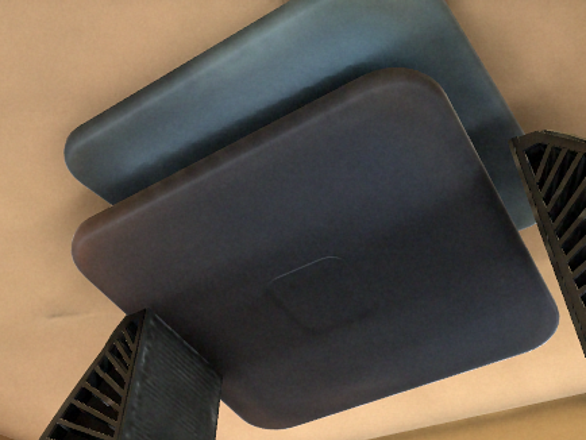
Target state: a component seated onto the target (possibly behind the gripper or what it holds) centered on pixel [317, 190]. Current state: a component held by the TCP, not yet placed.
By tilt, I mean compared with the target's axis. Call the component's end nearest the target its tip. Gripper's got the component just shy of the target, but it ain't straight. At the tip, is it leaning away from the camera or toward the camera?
Away
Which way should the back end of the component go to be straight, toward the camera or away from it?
Away from the camera, by 12°.
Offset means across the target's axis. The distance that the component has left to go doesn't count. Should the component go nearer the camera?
Yes
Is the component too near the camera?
No
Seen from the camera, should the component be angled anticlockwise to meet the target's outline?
Yes
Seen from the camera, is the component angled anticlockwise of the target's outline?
No
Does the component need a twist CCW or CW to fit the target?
It needs a 3° twist CCW.
